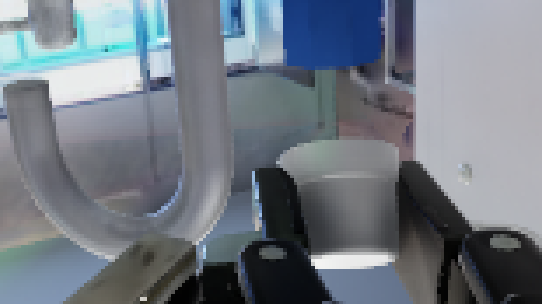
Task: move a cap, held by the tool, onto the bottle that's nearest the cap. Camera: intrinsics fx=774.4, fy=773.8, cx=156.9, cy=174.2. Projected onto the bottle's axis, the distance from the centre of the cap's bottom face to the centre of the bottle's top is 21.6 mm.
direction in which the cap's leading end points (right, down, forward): [-0.02, -0.96, 0.27]
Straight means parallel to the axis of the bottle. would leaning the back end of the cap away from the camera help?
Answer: yes
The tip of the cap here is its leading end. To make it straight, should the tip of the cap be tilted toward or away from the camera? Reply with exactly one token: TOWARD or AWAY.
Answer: TOWARD
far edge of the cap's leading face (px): (339, 171)
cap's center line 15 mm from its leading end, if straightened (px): (339, 219)
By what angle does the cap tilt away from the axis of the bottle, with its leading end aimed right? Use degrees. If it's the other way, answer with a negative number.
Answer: -2
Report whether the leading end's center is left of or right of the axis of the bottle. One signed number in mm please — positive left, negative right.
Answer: -0.2
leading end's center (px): (336, 156)
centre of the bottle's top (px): (332, 57)
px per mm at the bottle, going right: 5.0
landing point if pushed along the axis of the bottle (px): (333, 57)
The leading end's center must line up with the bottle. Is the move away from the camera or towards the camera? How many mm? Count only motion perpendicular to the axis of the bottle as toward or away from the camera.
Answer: Can't tell exactly from this view: somewhere between 9.0 mm towards and 5.0 mm away. A closer look or another angle would help.
